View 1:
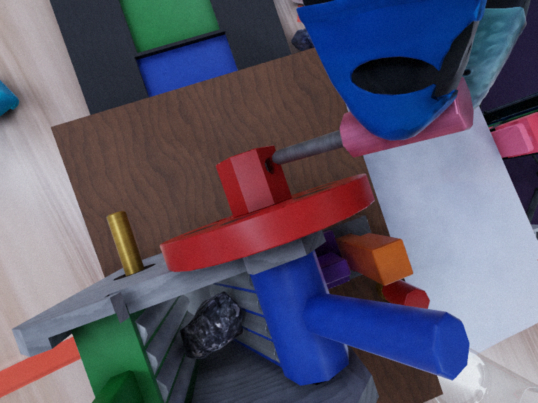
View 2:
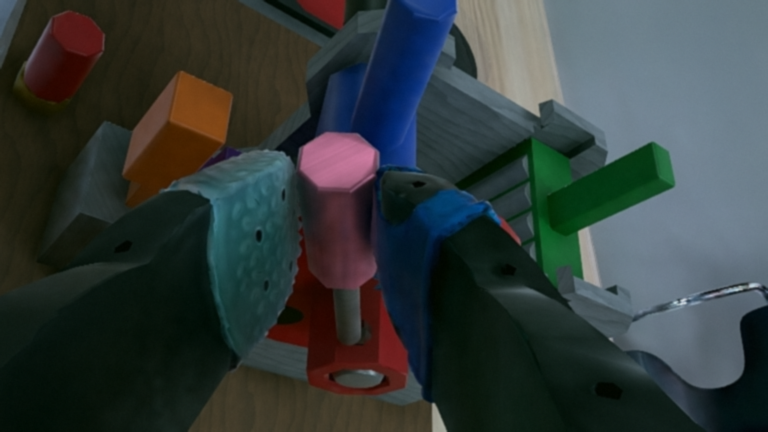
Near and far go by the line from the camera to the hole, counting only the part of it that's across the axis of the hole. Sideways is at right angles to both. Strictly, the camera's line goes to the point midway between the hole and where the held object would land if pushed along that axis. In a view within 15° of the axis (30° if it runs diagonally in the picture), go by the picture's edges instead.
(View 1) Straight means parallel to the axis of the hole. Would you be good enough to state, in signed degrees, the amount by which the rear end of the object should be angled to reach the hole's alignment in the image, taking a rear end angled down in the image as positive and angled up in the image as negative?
-6°
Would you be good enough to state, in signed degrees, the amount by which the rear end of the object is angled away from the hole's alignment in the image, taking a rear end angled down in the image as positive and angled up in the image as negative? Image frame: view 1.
+6°
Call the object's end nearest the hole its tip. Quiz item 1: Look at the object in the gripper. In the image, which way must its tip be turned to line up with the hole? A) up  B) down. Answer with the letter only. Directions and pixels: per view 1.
B
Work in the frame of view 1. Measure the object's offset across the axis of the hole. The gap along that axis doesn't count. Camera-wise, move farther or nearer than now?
Nearer
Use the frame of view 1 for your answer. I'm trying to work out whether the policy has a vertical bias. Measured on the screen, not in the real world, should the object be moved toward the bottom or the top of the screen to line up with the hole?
Bottom
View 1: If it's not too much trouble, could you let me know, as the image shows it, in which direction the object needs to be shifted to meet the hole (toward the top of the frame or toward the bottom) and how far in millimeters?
Toward the bottom of the frame, 1.7 mm
